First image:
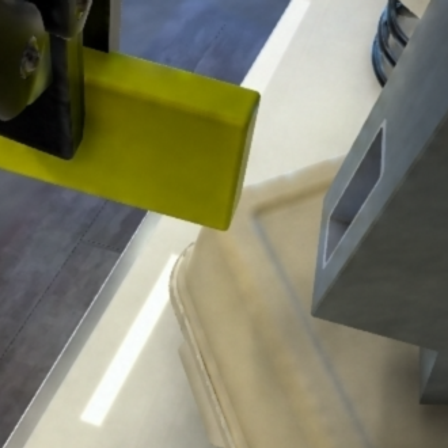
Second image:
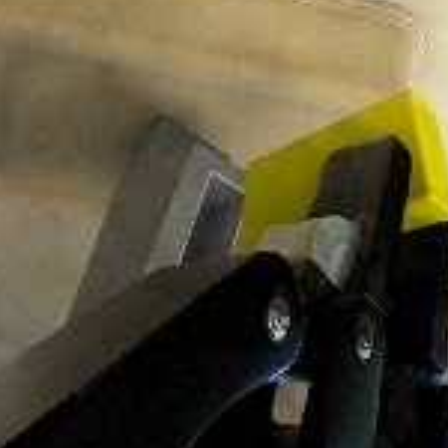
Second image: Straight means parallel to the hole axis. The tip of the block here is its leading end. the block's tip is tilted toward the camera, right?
yes

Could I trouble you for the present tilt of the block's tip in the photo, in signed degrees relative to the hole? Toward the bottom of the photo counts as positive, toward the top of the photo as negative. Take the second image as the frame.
+2°

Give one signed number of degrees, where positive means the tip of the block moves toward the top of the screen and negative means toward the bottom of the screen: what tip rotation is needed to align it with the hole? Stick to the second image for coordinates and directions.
2

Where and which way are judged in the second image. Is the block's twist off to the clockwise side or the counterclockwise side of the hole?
counterclockwise

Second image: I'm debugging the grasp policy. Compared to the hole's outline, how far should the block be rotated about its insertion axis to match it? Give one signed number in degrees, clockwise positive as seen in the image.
8°

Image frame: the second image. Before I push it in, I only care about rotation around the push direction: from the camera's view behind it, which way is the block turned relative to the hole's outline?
Counterclockwise

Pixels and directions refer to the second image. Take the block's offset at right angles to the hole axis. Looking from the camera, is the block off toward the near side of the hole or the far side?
Near side

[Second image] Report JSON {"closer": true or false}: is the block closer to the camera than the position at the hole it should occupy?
{"closer": true}

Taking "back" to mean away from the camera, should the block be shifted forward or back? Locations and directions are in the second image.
back

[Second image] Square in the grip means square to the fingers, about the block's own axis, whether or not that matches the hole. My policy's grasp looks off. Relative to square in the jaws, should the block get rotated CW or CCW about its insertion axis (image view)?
CW
